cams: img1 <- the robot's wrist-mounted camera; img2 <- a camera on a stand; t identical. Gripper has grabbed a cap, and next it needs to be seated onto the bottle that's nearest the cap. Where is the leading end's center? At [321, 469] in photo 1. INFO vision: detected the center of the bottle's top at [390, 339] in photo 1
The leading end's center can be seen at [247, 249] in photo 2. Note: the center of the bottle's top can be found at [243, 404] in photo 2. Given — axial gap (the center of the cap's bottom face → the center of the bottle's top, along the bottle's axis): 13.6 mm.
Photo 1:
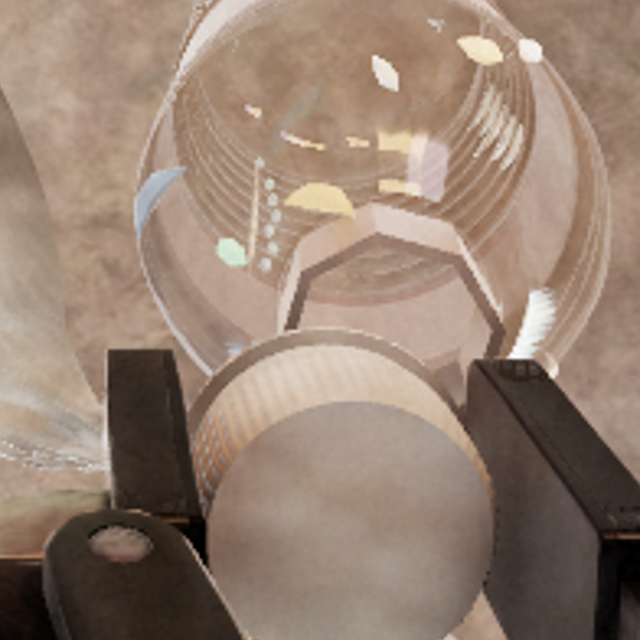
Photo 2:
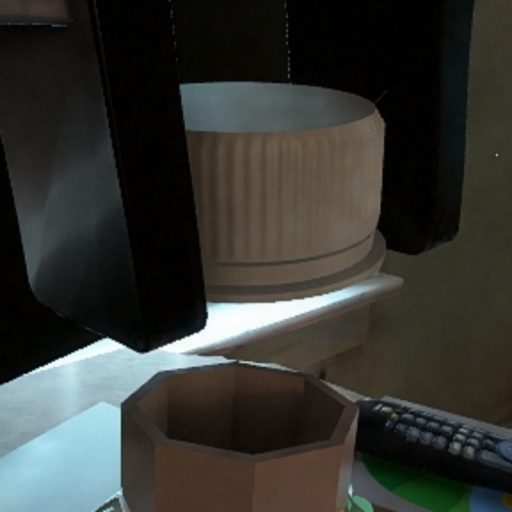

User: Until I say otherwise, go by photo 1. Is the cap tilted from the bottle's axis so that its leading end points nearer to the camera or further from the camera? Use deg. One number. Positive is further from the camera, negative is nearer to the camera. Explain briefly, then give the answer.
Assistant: Leading end at [321, 469]
10 mm back along its center line: [339, 512]
If it were straight, that would be at [323, 515]
The difference has a component of 2.3 px nearer to the camera
At about 9.76 px/mm, that's 2.3 / 9.76 = 0.2 mm
Its back end leans asin(0.2 / 10) = 1° that way, so its leading end points further from the camera
Answer: +1

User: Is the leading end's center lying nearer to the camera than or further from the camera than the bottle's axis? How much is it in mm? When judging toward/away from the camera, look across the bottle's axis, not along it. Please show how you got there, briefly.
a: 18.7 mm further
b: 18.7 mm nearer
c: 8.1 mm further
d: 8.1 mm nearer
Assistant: Photo 1: leading end at [321, 469], bottle at [390, 339]
Photo 2: leading end at [247, 249], bottle at [243, 404]
Let g be the gap along the axis, d the offset away from photo 1's camera, and s the offset to the right in photo 1
s ≈ -8.7 mm
In photo 1 it looks 11.9 mm out along the axis: 0.36 g + 0.93 d + 0.06 s = 11.9
In photo 2 it looks 17.3 mm out along the axis: 0.91 g + 0.26 d - 0.32 s = 17.3
Solving: g = 13.6 mm, d = 8.1 mm
Answer: c
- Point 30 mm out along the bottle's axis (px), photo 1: [412, 460]
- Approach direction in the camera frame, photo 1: [0.15, -0.16, 0.98]
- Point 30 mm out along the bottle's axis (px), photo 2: [263, 98]
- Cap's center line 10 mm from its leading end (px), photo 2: [245, 159]
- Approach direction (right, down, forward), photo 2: [-0.09, 0.93, 0.36]
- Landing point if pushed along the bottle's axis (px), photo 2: [240, 362]
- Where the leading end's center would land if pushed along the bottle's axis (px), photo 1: [318, 415]
